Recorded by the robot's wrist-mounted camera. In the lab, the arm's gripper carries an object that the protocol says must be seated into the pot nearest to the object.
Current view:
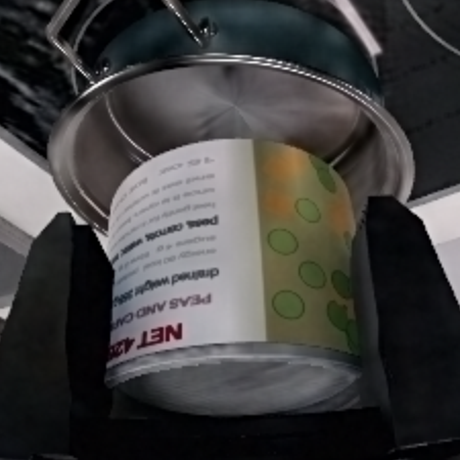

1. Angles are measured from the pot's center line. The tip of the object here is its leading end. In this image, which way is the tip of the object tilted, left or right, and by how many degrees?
Left, 5.5 degrees
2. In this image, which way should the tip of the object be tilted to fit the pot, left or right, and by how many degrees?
Right, 5.5 degrees
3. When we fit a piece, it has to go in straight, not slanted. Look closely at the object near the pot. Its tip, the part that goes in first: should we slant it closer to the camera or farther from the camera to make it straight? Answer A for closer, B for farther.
A
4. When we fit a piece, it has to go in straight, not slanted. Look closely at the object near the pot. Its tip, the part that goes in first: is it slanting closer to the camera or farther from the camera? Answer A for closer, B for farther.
B
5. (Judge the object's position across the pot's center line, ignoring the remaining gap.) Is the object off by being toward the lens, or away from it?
Away from the lens, 5 mm.
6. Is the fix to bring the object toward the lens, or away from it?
Toward the lens, 5 mm.
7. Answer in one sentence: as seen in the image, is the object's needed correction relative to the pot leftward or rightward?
Its needed correction is leftward.
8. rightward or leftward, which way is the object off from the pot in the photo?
rightward
